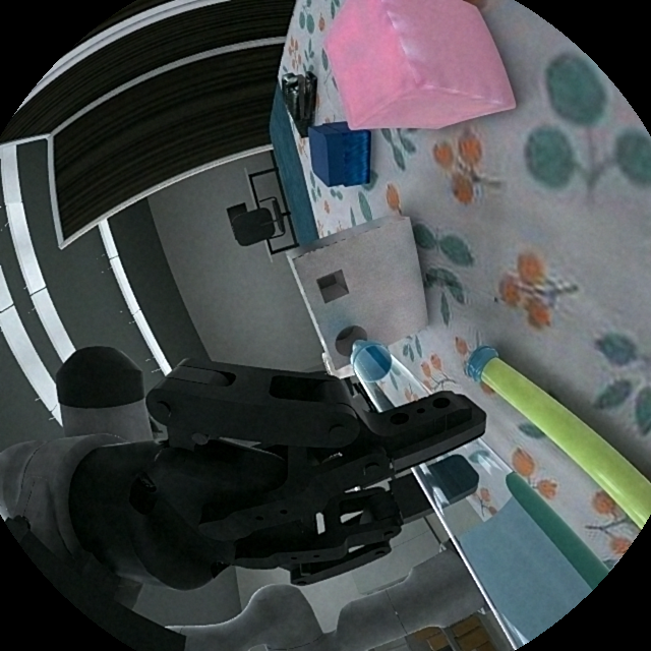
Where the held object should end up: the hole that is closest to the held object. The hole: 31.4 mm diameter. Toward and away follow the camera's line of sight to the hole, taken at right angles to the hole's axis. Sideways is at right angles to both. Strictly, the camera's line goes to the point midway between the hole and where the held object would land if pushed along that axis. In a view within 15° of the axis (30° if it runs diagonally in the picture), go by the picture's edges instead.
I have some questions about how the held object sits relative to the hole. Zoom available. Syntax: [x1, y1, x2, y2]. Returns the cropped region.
[290, 290, 440, 440]
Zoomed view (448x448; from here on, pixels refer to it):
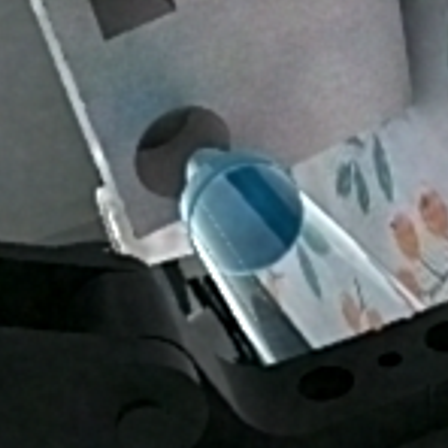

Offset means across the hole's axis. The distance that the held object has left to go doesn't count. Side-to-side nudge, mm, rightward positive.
-3 mm

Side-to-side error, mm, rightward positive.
3 mm

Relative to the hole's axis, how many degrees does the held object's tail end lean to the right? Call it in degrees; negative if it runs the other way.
0

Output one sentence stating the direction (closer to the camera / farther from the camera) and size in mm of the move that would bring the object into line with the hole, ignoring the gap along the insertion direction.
Move it 8 mm closer to the camera.

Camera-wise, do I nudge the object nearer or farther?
nearer

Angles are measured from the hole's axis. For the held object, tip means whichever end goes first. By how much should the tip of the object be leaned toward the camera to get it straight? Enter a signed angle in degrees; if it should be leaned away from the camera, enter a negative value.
15°

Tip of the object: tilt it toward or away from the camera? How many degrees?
Toward, 15°

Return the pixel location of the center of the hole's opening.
(183, 153)

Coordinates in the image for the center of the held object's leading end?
(205, 167)

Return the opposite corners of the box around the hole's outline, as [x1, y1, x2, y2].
[134, 106, 230, 198]

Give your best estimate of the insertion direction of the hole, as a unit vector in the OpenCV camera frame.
[-0.27, -0.40, 0.87]

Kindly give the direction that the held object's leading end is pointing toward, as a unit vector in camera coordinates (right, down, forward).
[-0.12, -0.22, 0.97]

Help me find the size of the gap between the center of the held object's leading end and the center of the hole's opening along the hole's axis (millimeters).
2 mm

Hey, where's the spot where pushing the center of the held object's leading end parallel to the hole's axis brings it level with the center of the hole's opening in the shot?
(203, 164)

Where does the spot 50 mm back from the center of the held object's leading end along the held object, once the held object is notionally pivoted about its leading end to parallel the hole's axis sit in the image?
(278, 257)
